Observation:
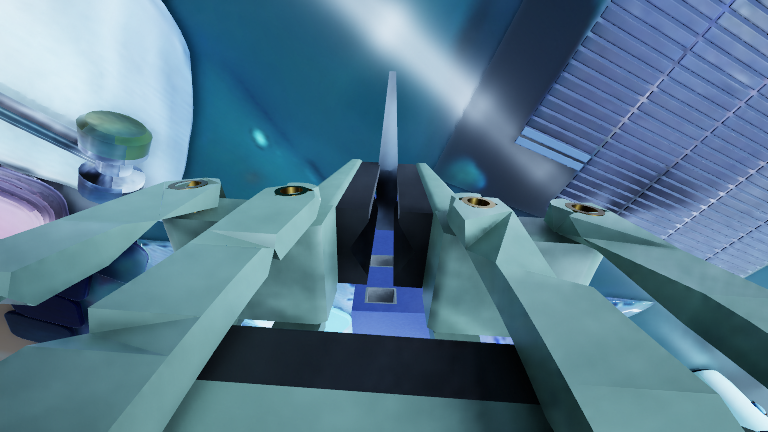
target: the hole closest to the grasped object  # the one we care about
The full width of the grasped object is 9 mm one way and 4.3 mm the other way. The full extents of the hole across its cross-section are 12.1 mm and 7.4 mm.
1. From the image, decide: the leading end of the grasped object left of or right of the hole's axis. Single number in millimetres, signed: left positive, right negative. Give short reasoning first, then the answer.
Leading end at (385, 228), hole at (381, 260)
Gap along the axis ≈ 22.8 mm
Pushed straight in, it lands at (383, 263)
Its miss has a component of 1.4 px right
Scale that way ≈ 1.95 px/mm
Offset = 1.4 / 1.95 = 0.7 mm
=> -0.7

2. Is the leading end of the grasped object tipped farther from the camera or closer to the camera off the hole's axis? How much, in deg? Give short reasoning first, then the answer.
Leading end at (385, 228)
50 mm back along its center line: (391, 108)
If it were straight, that would be at (391, 110)
The difference has a component of 3.6 px farther from the camera
At about 0.54 px/mm, that's 3.6 / 0.54 = 6.7 mm
Its back end leans asin(6.7 / 50) = 8° that way, so its leading end points closer to the camera
=> 8 deg closer

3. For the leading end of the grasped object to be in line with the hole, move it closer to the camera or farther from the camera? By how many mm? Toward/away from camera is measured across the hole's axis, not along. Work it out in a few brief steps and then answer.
Leading end at (385, 228), hole at (381, 260)
Gap along the axis ≈ 22.8 mm
Pushed straight in, it lands at (383, 263)
Its miss has a component of 3.0 px closer to the camera
Scale that way ≈ 1.41 px/mm
Offset = 3.0 / 1.41 = 2.1 mm
=> 2.1 mm farther

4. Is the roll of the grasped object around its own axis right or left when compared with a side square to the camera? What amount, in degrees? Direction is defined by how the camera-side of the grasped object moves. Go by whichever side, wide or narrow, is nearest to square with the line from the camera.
1 deg left
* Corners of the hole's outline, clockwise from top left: (370, 255), (393, 256), (393, 266), (369, 265)
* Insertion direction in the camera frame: [-0.04, 0.83, 0.56]
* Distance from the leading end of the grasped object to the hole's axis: 2.3 mm
